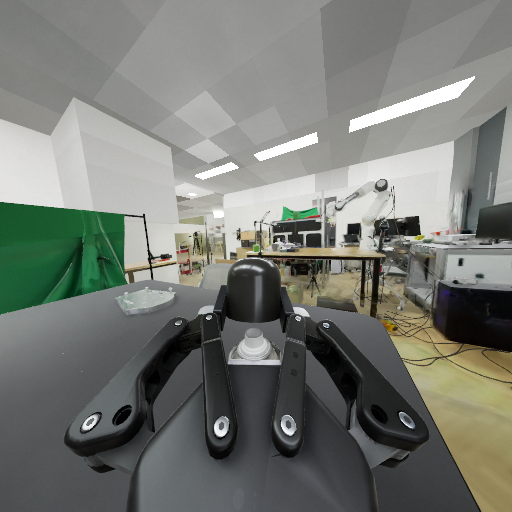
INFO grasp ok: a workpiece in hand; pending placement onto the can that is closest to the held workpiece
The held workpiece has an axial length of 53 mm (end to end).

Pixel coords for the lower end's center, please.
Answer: (253, 313)

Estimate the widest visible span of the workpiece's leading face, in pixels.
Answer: 56 px

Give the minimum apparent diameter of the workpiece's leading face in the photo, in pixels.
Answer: 16 px

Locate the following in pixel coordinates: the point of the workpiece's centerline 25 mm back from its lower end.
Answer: (253, 287)

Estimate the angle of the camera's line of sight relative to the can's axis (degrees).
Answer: 56°

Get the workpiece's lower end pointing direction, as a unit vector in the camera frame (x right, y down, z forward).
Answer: [-0.03, 0.99, -0.11]

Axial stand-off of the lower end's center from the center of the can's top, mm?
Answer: 16.1 mm

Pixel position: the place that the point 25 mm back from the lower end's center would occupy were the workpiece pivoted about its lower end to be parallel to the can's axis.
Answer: (251, 288)

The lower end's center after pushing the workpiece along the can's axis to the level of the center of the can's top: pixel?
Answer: (254, 329)

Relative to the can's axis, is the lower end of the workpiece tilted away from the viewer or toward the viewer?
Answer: toward

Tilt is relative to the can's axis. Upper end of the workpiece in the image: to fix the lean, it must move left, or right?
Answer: left

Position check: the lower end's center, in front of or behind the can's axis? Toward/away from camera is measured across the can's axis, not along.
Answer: behind

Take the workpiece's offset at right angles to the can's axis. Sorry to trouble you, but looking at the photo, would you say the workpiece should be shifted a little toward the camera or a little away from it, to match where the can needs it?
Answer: toward

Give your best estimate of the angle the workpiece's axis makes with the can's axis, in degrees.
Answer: 14°
